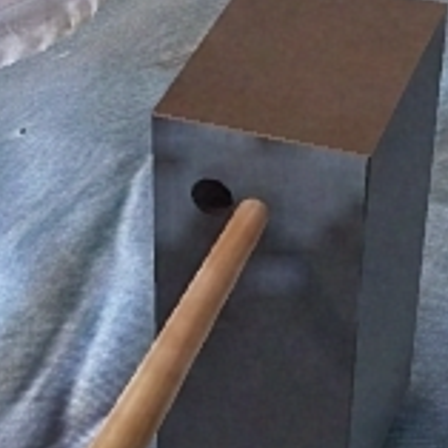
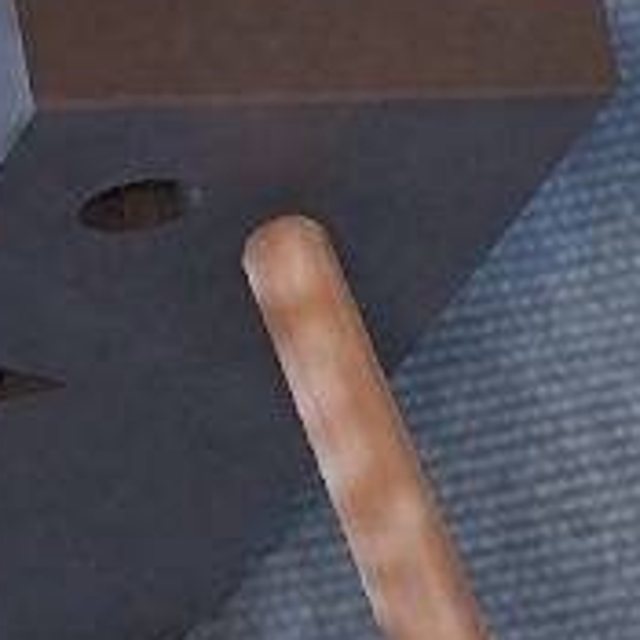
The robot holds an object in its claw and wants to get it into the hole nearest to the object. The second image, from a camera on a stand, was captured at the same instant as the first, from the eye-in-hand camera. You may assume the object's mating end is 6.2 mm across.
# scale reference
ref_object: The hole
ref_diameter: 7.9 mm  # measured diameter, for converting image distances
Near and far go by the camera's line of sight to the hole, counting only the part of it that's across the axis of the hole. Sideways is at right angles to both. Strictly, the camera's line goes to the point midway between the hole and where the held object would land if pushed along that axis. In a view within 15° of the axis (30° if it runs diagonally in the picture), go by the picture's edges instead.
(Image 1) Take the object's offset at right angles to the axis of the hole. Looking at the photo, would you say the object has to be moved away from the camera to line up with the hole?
Yes

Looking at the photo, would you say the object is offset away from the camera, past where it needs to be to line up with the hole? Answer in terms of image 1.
No

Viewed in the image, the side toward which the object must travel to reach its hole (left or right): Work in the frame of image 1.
Left

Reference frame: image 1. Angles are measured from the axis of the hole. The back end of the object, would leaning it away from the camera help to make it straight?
Yes
